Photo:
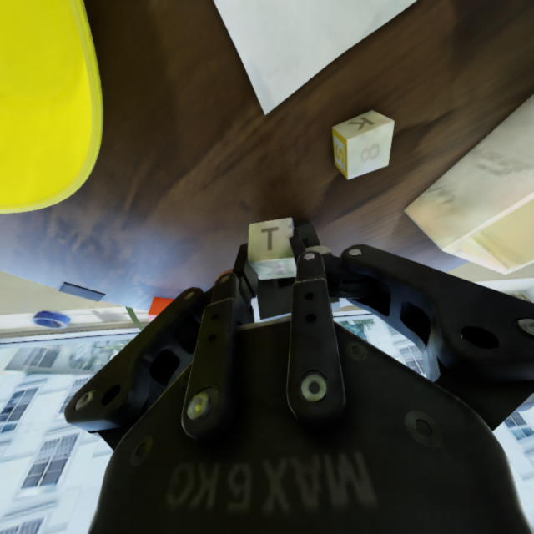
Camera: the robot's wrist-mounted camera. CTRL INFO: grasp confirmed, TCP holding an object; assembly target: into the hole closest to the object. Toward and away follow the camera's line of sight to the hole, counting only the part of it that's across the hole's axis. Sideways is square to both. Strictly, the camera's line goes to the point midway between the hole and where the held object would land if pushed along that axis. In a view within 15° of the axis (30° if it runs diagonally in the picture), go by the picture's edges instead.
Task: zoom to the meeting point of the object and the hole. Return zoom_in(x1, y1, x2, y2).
zoom_in(210, 200, 340, 330)
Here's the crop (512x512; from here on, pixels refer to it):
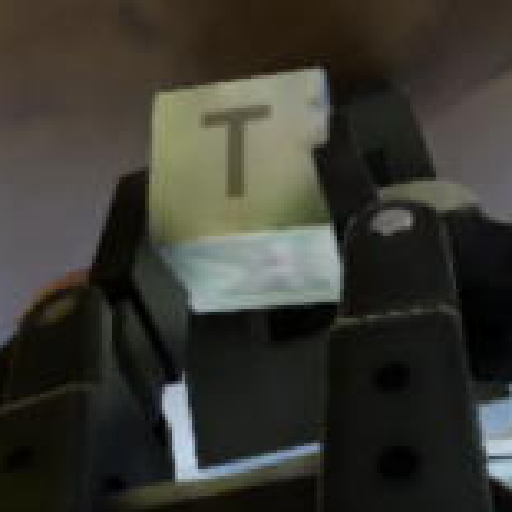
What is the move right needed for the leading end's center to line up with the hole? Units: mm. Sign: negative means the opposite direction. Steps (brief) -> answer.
Leading end at [269, 237], hole at [320, 245]
Gap along the axis ≈ 5.9 mm
Pushed straight in, it lands at [277, 249]
Its miss has a component of 39.0 px left
Scale that way ≈ 4.97 px/mm
Offset = 39.0 / 4.97 = 7.8 mm
=> +7.8
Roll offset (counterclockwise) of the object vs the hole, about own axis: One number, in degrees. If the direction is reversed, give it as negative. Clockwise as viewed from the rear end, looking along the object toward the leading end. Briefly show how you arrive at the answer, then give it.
Across its leading end, its midline runs from [196, 245] to [346, 229]
Matched to the hole, that would run from [197, 255] to [344, 218]
So it's rolled about 10° clockwise
=> -10
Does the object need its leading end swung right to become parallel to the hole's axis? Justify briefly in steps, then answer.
Leading end at [269, 237]
20 mm back along its center line: [247, 184]
If it were straight, that would be at [238, 189]
The difference has a component of 10.3 px right
At about 5.78 px/mm, that's 10.3 / 5.78 = 1.8 mm
Its rear end leans asin(1.8 / 20) = 5° that way, so its leading end points left
=> yes
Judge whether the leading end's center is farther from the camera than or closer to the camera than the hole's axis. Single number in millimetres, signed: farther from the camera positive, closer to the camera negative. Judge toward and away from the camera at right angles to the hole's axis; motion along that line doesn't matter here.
+4.2
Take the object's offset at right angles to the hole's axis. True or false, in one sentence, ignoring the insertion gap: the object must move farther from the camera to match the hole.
False, it must not move farther from the camera.
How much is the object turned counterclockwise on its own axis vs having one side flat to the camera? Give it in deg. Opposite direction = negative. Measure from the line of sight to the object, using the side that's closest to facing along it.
-19
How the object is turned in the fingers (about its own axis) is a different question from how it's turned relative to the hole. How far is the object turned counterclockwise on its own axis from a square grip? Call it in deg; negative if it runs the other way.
-9
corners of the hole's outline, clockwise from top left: [225, 198], [384, 147], [433, 301], [253, 349]
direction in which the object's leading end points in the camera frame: [0.25, 0.43, 0.87]
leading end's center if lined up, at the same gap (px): [314, 233]
